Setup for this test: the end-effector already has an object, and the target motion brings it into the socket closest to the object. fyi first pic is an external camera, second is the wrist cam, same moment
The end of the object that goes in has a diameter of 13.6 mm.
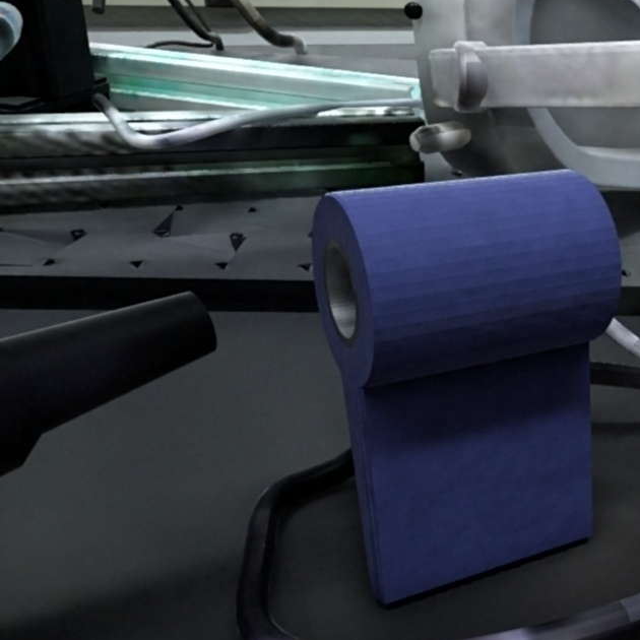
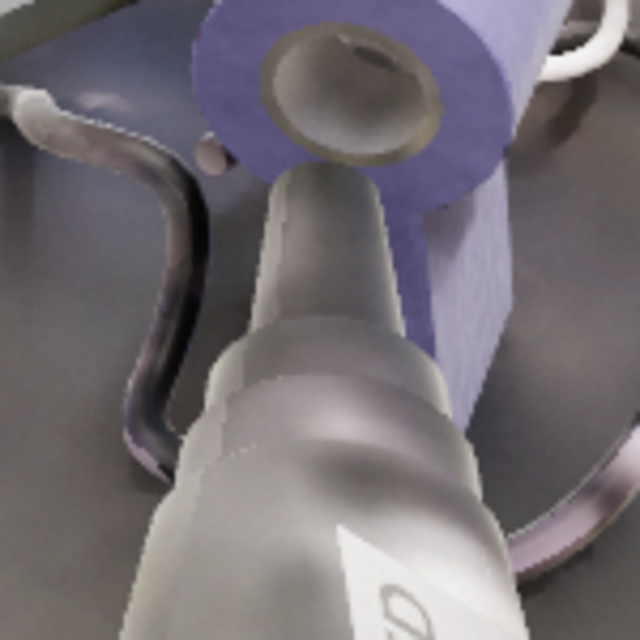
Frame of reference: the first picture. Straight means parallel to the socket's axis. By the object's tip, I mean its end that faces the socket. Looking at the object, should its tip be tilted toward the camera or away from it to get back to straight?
toward
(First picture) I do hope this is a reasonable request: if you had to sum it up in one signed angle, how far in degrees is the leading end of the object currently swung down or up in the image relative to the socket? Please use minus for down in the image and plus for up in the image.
+12°
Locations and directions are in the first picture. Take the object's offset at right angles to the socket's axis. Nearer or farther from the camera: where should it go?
farther
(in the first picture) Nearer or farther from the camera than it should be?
nearer
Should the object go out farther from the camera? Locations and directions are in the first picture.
Yes
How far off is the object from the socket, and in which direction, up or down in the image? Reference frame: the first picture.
1 mm down
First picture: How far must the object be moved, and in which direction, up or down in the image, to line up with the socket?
1 mm up
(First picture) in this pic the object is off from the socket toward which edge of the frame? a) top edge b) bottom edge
b
